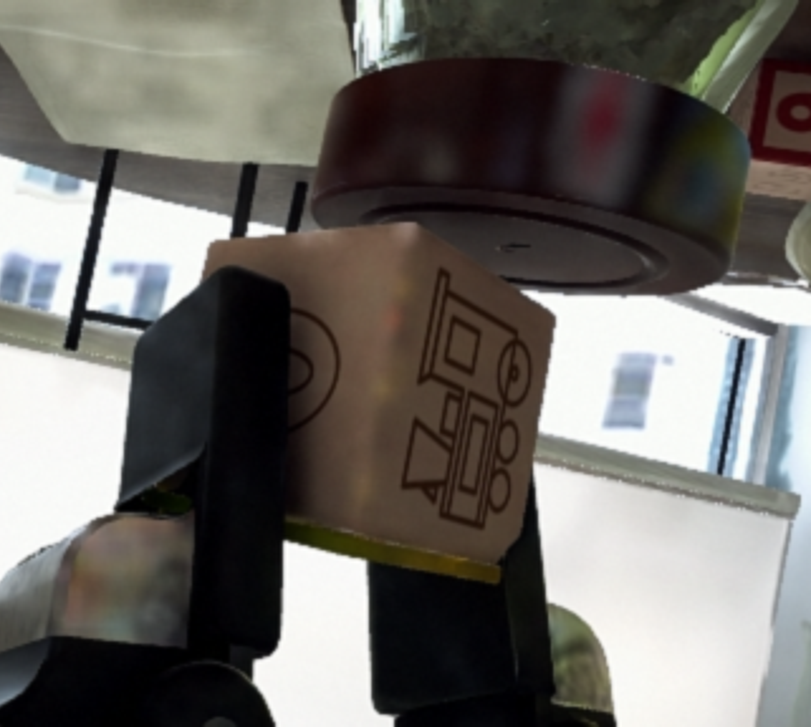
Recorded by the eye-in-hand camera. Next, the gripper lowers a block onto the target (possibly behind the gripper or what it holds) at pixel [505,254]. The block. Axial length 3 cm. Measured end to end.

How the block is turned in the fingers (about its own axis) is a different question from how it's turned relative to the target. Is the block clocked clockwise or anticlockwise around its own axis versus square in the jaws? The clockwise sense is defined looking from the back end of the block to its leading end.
Clockwise
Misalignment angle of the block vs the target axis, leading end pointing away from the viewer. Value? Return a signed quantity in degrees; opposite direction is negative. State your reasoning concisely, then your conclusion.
If it were straight, the block would be seen about 79° from end-on
It's seen about 74° from end-on
Its back end leans 79 - 74 = 5° toward the viewer, so its leading end points away from the viewer
So: 5
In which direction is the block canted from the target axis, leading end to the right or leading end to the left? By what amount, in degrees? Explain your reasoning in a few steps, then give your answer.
Leading end at (382, 275)
30 mm back along its center line: (325, 545)
If it were straight, that would be at (327, 544)
The difference has a component of 0.1 px to the left
At about 9.45 px/mm, that's 0.1 / 9.45 = 0.0 mm
Its back end leans asin(0.0 / 30) = 0° that way
So: 0°
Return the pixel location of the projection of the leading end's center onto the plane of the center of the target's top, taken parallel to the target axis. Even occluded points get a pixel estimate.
(391, 228)
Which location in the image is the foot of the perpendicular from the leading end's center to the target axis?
(497, 300)
